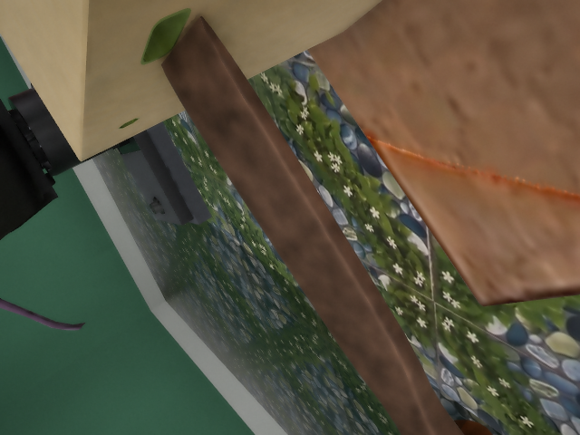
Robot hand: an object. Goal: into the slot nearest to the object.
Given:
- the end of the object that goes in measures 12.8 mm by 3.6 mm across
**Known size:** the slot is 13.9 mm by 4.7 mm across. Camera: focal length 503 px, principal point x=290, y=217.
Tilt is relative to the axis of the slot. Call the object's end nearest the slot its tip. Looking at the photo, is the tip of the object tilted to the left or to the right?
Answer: To the left.

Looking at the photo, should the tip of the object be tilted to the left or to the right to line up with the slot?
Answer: To the right.

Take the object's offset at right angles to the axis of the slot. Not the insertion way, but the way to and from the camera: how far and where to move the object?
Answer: 1.6 mm closer to the camera

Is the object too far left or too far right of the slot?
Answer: right
